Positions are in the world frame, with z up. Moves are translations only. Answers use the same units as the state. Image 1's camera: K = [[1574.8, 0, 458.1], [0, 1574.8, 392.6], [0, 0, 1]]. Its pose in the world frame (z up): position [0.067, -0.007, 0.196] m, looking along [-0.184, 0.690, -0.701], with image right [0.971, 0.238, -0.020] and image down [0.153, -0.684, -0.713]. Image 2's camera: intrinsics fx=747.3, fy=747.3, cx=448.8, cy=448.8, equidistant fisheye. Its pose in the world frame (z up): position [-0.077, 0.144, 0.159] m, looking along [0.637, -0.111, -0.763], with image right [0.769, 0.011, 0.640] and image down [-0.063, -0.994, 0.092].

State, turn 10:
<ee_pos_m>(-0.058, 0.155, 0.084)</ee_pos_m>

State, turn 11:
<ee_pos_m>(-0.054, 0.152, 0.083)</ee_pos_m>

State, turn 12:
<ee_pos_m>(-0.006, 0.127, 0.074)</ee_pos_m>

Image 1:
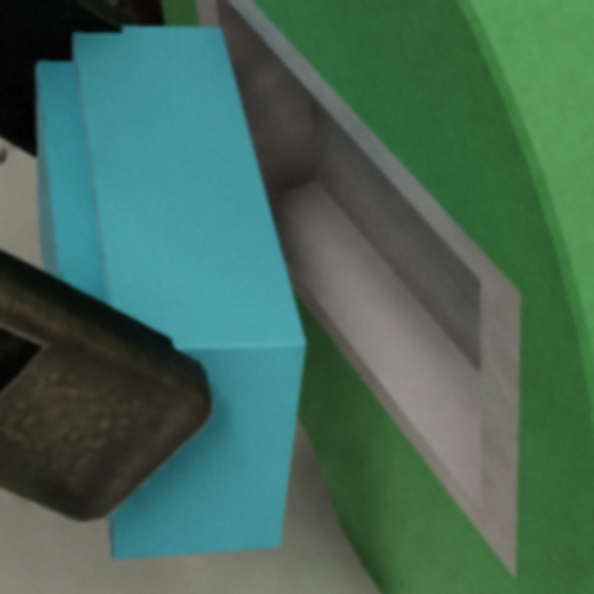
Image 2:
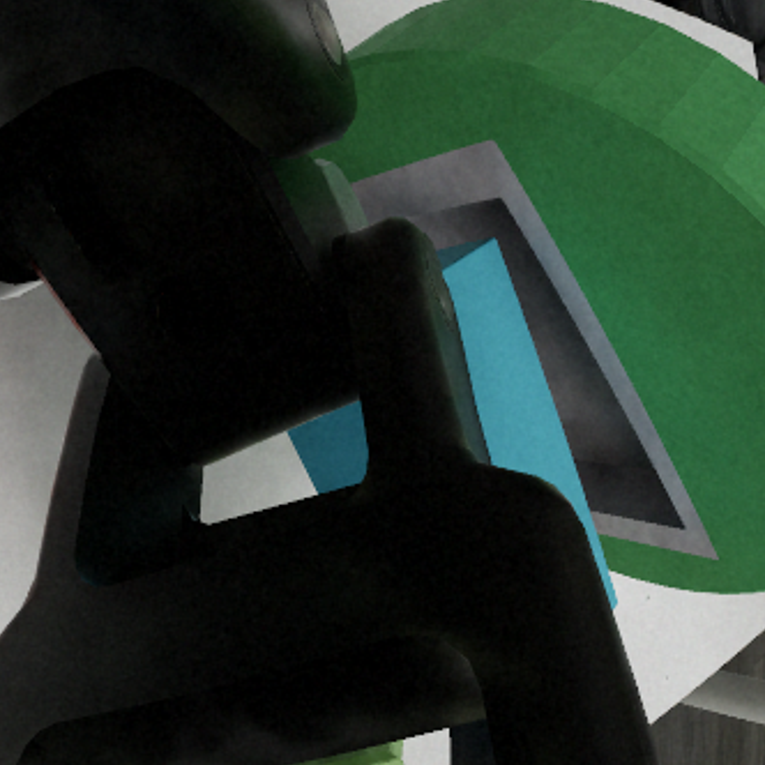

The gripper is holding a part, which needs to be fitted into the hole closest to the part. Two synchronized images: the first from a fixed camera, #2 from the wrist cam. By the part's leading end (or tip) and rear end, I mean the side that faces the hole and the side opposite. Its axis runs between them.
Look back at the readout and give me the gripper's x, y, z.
(-0.006, 0.127, 0.074)

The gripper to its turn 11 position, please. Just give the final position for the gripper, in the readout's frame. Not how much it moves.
(-0.054, 0.152, 0.083)

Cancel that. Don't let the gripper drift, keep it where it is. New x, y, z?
(-0.006, 0.127, 0.074)

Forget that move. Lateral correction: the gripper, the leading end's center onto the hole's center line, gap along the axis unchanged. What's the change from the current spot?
(0.000, 0.000, 0.000)
